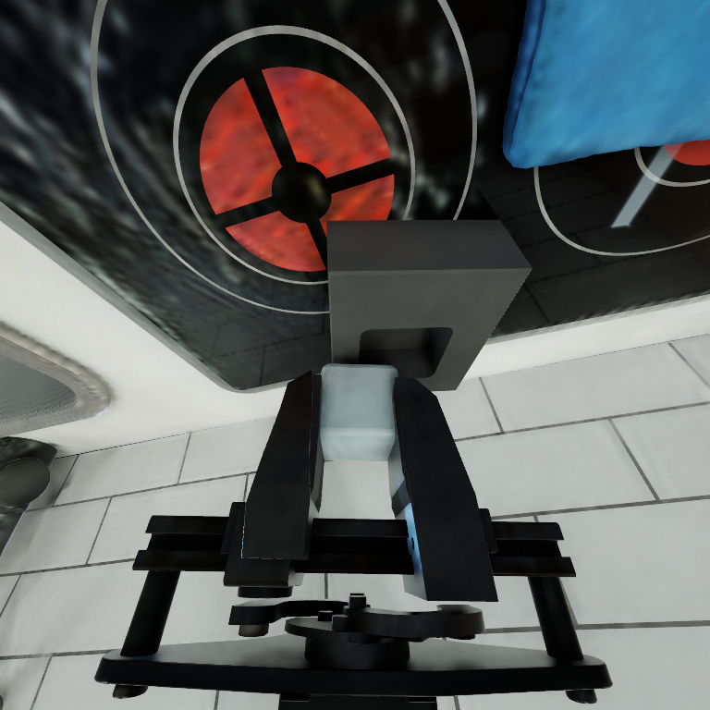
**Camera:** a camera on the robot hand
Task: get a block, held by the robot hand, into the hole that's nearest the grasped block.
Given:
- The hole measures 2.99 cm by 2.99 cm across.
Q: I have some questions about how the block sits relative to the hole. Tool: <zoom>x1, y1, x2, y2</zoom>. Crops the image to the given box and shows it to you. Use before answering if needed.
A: <zoom>220, 200, 570, 550</zoom>
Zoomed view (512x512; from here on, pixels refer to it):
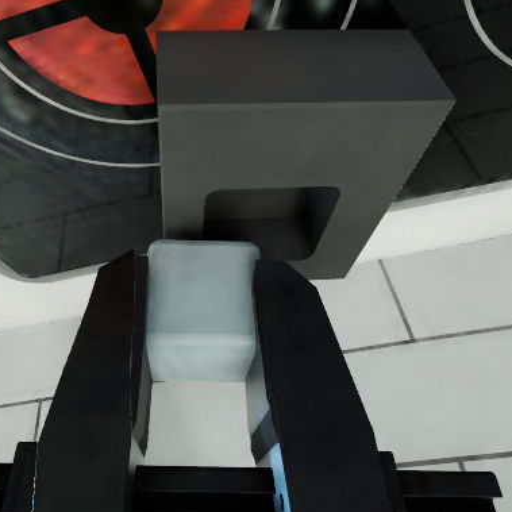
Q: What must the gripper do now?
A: Tilt the block's tail end 5° to the right, pivoting on its leading end. Shift the block 16.0 mm to the right and 3.8 mm toward the viewer. Then guide it straight in.
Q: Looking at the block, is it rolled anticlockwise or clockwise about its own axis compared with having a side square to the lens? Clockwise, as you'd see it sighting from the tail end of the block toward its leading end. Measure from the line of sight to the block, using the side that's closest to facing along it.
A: clockwise
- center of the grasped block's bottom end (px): (202, 265)
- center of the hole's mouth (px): (264, 229)
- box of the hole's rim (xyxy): [199, 185, 345, 264]
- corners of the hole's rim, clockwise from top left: (205, 190), (345, 185), (310, 260), (199, 264)
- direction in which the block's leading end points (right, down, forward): [0.01, -0.81, 0.58]
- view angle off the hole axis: 55°
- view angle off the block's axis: 59°
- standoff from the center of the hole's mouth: 5.2 mm
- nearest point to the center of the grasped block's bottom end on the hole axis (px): (268, 247)
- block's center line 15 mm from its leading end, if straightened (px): (207, 323)
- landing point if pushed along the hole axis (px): (200, 247)
